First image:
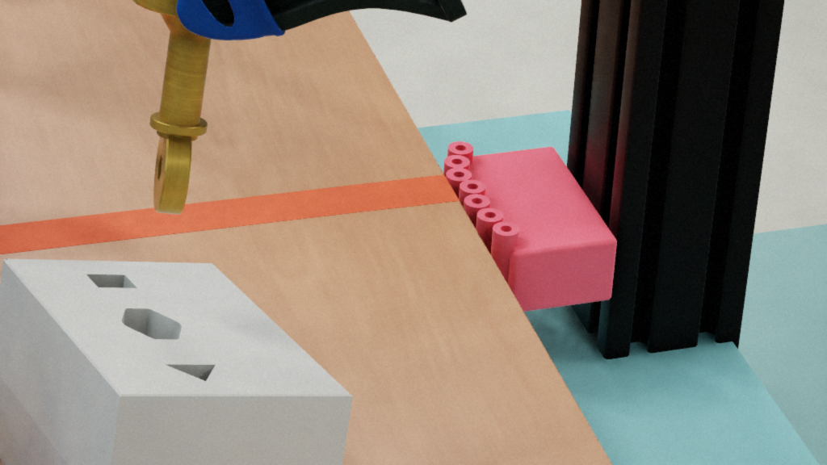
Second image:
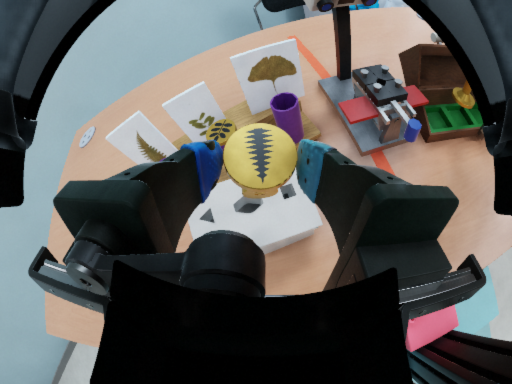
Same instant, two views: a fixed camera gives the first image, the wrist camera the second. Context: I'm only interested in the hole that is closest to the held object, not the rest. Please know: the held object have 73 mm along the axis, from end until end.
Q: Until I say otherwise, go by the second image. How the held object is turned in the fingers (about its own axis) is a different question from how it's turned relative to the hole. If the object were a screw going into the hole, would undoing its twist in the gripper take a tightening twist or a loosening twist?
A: It would take a tightening twist of 5 degrees.

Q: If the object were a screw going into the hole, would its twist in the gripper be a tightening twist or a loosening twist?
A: It would be a loosening twist of 5 degrees.

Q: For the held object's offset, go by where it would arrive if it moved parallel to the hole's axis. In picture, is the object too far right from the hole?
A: Yes

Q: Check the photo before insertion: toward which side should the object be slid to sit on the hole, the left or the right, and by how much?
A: The left, 10.7 mm

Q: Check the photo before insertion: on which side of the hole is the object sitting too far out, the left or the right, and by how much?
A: The right, 10.7 mm
